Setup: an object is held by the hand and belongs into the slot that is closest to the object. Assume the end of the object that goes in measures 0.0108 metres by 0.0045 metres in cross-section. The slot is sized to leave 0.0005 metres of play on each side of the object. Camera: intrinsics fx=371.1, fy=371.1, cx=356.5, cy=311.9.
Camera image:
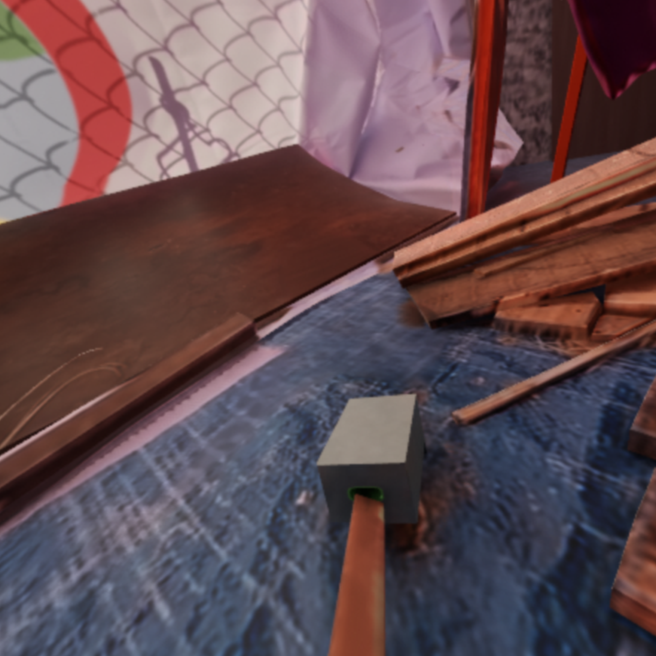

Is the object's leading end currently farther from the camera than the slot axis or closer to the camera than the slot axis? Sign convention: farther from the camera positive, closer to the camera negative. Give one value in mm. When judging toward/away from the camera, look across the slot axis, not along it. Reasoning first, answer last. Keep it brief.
Leading end at (369, 499), slot at (365, 494)
Gap along the axis ≈ 4.9 mm
Pushed straight in, it lands at (371, 489)
Its miss has a component of 6.7 px closer to the camera
Scale that way ≈ 2.23 px/mm
Offset = 6.7 / 2.23 = 3.0 mm
Answer: -3.0
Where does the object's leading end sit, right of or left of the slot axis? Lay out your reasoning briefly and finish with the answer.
Leading end at (369, 499), slot at (365, 494)
Gap along the axis ≈ 4.9 mm
Pushed straight in, it lands at (371, 489)
Its miss has a component of 5.1 px right
Scale that way ≈ 2.8 px/mm
Offset = 5.1 / 2.8 = 1.8 mm
Answer: Right
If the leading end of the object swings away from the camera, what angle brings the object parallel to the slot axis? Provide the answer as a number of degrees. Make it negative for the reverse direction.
-15
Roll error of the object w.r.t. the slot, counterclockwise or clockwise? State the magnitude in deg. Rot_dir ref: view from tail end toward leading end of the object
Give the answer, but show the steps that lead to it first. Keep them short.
Across its leading end, its midline runs from (355, 494) to (383, 503)
Matched to the slot, that would run from (354, 501) to (384, 497)
So it's rolled about 25° clockwise
Answer: 25 degrees clockwise
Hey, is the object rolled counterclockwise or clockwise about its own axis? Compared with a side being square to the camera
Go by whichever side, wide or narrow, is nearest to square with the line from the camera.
Clockwise
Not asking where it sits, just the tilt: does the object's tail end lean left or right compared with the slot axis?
Right
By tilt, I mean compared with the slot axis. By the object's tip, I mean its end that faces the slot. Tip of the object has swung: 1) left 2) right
1
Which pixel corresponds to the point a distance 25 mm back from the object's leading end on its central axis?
(364, 546)
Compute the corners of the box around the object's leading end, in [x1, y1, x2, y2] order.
[354, 493, 383, 504]
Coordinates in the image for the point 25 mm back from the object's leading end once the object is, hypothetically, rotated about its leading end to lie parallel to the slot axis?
(352, 563)
